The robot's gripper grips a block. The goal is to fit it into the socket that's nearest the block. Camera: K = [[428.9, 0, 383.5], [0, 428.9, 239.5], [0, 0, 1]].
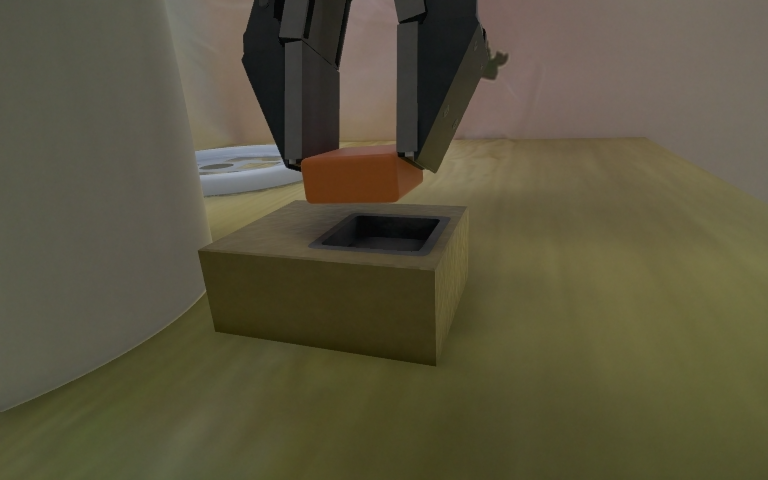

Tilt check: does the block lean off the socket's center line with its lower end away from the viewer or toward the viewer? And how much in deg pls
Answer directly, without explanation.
toward, 3 deg

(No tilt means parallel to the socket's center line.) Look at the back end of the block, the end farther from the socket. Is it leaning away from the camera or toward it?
Away
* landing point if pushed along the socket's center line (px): (370, 233)

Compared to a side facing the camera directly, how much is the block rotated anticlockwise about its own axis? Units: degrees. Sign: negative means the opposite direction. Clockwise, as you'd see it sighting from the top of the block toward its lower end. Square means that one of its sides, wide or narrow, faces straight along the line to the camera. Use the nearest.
-23
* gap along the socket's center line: 14 mm

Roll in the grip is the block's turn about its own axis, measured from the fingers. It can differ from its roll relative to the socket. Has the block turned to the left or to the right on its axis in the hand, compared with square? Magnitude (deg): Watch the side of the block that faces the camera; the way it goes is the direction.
left, 1 deg
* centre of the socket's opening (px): (384, 231)
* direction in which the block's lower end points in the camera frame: [0.10, 0.95, 0.30]
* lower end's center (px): (368, 194)
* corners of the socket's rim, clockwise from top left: (318, 244), (357, 215), (441, 219), (418, 252)
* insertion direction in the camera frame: [0.05, 0.94, 0.34]

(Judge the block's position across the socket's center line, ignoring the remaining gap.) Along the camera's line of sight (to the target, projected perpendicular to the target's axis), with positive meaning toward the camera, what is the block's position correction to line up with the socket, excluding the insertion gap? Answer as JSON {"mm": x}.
{"mm": -2}

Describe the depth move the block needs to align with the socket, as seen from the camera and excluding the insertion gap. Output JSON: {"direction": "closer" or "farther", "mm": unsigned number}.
{"direction": "farther", "mm": 2}

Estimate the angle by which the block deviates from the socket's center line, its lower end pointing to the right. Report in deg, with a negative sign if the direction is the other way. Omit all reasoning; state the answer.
+2

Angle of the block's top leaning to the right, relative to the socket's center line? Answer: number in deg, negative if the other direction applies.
-2
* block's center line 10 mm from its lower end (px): (364, 164)
